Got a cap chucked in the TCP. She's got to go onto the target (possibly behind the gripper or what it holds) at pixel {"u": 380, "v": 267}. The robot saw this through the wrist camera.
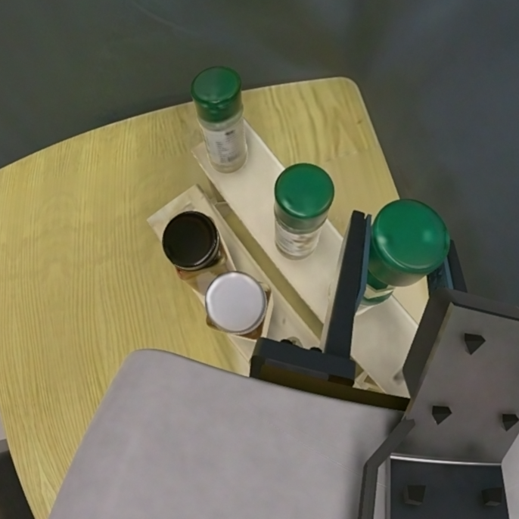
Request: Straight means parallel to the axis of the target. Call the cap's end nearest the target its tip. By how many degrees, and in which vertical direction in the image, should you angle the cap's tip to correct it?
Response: 5° up
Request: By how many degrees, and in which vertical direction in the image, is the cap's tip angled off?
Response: 5° down
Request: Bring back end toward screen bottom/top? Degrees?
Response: Toward screen bottom, 5°
